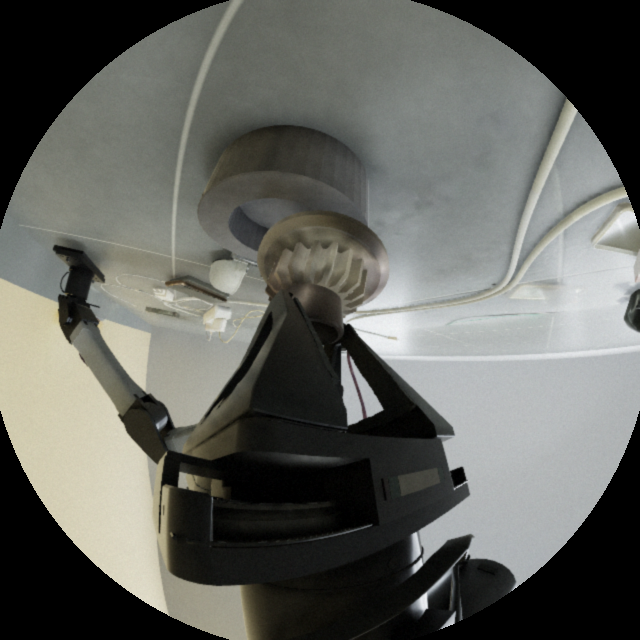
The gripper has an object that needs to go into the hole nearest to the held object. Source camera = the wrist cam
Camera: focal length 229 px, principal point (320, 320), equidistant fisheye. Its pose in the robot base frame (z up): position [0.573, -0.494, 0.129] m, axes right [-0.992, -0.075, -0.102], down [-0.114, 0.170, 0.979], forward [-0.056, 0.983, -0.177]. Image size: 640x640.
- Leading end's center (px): (322, 266)
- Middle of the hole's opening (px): (280, 233)
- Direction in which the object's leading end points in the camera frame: [0.14, -0.85, 0.50]
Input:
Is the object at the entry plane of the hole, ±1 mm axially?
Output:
No
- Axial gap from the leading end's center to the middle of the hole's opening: 33.5 mm
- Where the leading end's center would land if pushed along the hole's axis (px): (327, 221)
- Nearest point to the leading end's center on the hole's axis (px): (272, 274)
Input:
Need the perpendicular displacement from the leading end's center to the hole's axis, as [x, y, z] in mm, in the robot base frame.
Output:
[33.4, 23.4, 0.0]
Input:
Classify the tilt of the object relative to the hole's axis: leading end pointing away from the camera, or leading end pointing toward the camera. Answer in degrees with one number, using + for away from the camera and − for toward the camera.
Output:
19.5
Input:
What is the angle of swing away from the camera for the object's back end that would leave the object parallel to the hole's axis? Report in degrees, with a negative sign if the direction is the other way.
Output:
19.5
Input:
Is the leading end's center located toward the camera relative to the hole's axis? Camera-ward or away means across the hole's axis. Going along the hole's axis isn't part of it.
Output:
Yes
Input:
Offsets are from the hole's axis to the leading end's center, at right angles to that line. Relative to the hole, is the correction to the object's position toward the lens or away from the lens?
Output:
Away from the lens
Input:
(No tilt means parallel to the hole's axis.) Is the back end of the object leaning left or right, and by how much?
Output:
Left, 5.6°
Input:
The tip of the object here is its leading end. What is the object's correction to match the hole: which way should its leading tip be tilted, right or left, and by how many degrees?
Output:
Left, 5.6 degrees
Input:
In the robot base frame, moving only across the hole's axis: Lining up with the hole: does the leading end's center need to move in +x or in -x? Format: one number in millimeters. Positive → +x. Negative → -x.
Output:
33.4
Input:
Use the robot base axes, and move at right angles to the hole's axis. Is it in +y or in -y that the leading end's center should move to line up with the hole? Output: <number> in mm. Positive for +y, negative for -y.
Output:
23.4
